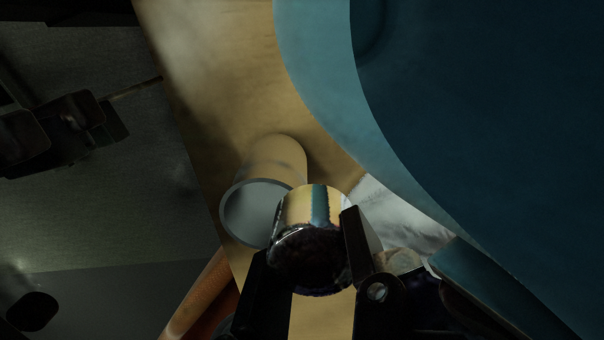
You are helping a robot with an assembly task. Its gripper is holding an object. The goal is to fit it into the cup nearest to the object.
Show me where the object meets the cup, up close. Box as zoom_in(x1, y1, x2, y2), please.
zoom_in(170, 30, 470, 330)
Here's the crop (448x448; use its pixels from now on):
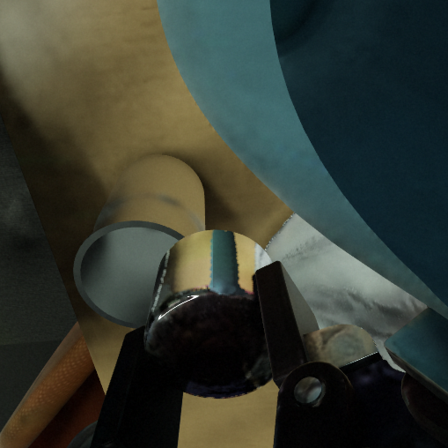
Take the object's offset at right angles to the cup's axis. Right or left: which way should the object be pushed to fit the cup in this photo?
It should be pushed to the left.
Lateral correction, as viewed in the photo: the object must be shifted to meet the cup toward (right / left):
Left
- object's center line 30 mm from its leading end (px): (214, 350)
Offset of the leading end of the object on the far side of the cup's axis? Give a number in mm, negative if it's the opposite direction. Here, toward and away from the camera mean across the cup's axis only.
-30.9
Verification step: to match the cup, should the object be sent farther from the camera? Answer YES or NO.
YES
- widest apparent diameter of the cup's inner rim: 121 px
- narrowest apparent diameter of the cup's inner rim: 95 px
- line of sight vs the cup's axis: 39°
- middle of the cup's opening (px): (141, 278)
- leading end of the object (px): (216, 280)
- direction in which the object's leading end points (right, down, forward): [0.05, -0.43, 0.90]
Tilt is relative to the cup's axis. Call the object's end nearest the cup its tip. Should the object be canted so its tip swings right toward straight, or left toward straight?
Left
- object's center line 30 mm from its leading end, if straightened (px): (218, 354)
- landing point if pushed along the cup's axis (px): (214, 224)
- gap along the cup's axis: 35.2 mm
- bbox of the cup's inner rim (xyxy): [80, 227, 200, 323]
